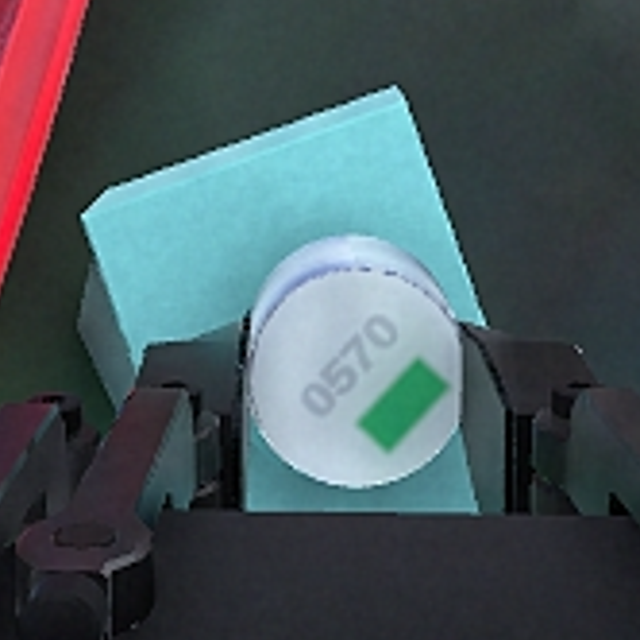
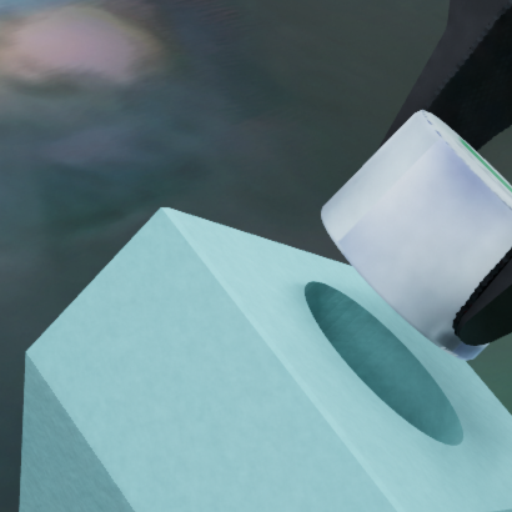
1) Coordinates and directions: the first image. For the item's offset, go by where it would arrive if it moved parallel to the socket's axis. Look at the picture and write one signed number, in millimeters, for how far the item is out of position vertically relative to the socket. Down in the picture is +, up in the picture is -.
-8.5 mm
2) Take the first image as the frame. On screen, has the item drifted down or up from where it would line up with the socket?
Up
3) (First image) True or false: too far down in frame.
False
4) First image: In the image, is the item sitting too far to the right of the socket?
Yes
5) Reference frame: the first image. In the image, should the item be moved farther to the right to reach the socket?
No
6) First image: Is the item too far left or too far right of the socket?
right
